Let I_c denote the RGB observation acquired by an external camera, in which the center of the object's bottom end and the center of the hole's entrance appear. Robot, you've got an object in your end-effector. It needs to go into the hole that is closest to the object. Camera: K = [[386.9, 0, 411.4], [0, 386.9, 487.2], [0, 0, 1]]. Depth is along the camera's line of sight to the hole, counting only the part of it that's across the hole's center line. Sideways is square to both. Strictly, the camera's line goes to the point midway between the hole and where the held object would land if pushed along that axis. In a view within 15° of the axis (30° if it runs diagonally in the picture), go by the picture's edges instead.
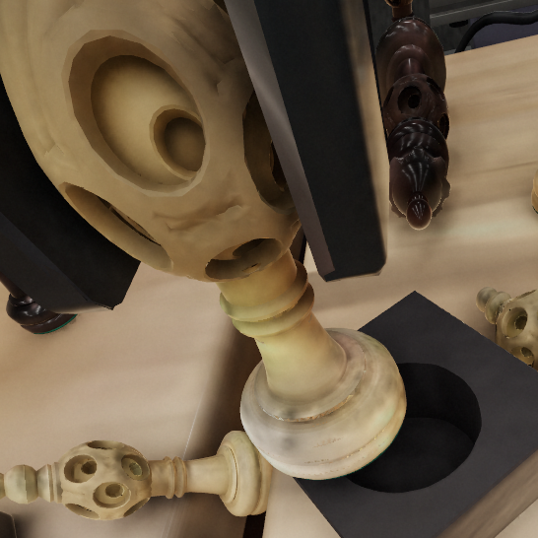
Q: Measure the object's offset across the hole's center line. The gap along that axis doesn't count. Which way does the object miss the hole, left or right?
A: left
